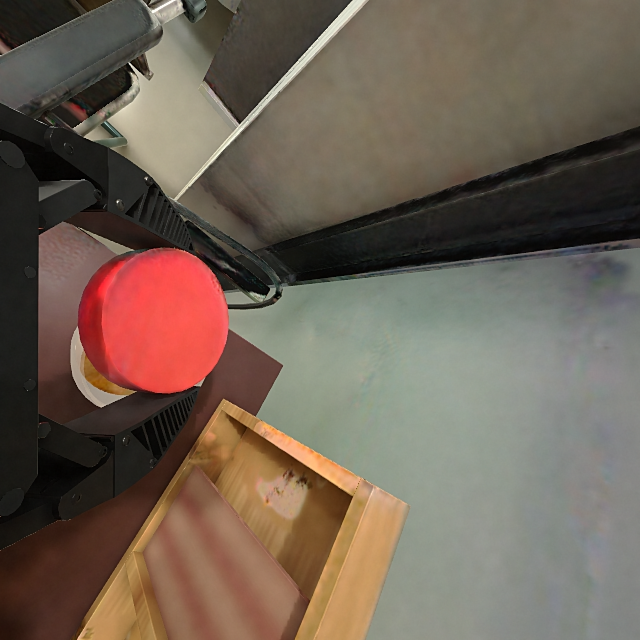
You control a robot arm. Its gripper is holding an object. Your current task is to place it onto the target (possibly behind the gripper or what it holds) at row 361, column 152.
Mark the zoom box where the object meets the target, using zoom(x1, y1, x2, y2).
zoom(0, 160, 340, 500)
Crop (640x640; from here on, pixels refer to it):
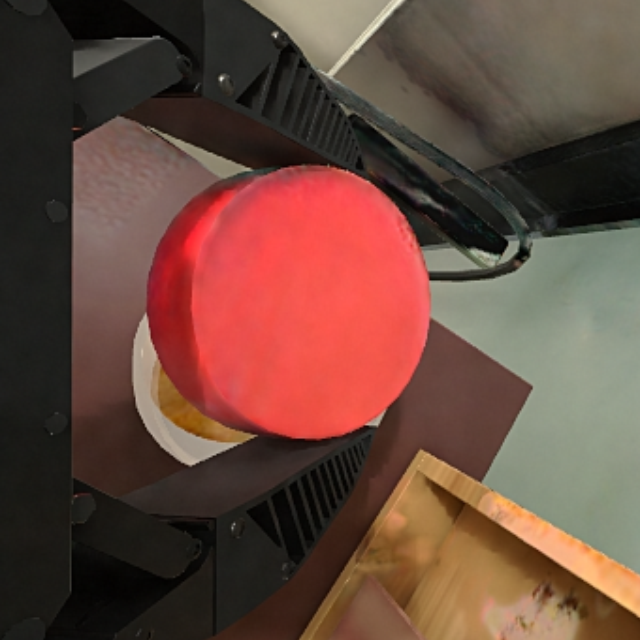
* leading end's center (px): [297, 302]
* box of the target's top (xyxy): [151, 273, 393, 487]
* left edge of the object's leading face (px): [145, 305]
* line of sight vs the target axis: 14°
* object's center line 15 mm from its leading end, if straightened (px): [310, 303]
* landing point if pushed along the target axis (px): [284, 300]
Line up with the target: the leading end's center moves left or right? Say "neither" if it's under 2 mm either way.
neither
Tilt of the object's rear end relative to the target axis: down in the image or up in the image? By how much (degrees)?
up, 1°
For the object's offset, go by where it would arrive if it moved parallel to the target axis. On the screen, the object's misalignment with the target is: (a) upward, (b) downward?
(a) upward
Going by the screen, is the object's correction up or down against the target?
The correction is down on the screen.
